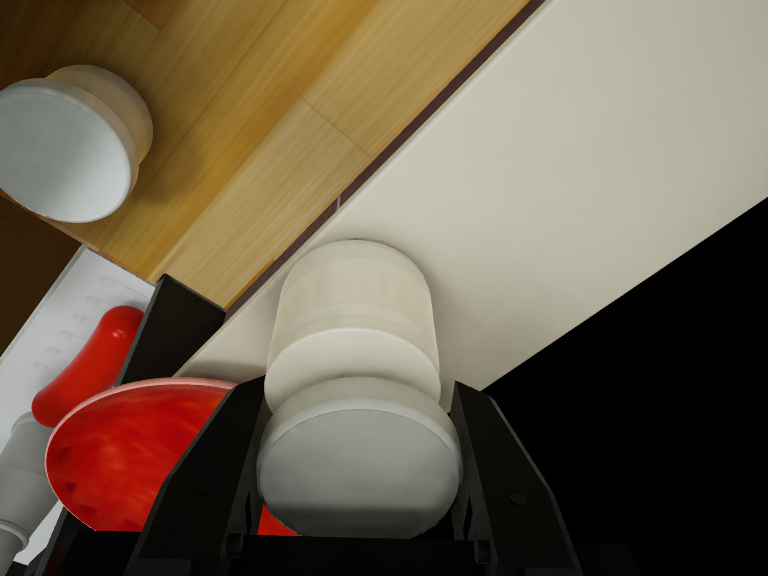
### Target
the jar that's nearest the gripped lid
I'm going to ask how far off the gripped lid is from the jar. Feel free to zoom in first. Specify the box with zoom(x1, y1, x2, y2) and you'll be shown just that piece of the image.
zoom(180, 206, 550, 576)
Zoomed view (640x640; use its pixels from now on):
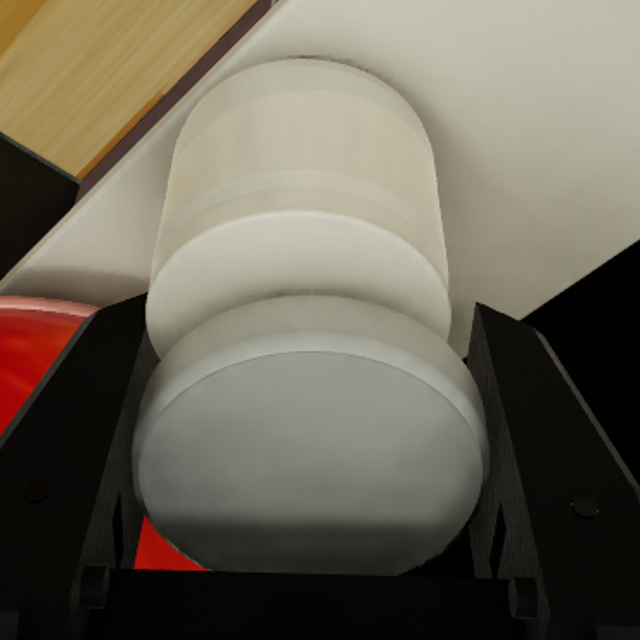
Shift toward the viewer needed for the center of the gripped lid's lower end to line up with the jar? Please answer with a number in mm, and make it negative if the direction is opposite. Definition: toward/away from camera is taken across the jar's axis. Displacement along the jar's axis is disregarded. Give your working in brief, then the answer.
Leading end at (312, 428), jar at (299, 328)
Gap along the axis ≈ 6.0 mm
Pushed straight on, it lands at (313, 391)
Its miss has a component of 63.5 px away from the viewer
Scale that way ≈ 5.0 px/mm
Offset = 63.5 / 5.0 = 12.7 mm
Answer: 12.7
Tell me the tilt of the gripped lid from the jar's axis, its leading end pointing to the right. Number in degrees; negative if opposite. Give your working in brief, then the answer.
Leading end at (312, 428)
10 mm back along its center line: (311, 489)
If it were straight, that would be at (311, 496)
The difference has a component of 0.4 px to the left
At about 8.15 px/mm, that's 0.4 / 8.15 = 0.0 mm
Its tail end leans asin(0.0 / 10) = 0° that way
Answer: 0
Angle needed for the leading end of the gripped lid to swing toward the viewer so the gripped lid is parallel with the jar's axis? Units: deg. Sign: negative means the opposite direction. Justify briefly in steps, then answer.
Leading end at (312, 428)
10 mm back along its center line: (311, 489)
If it were straight, that would be at (311, 496)
The difference has a component of 6.3 px toward the viewer
At about 4.72 px/mm, that's 6.3 / 4.72 = 1.3 mm
Its tail end leans asin(1.3 / 10) = 7° that way, so its leading end points away from the viewer
Answer: 7
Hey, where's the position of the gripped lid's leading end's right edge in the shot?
(482, 431)
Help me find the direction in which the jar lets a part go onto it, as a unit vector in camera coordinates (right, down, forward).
[-0.02, -0.60, 0.80]
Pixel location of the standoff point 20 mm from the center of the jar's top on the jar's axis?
(294, 463)
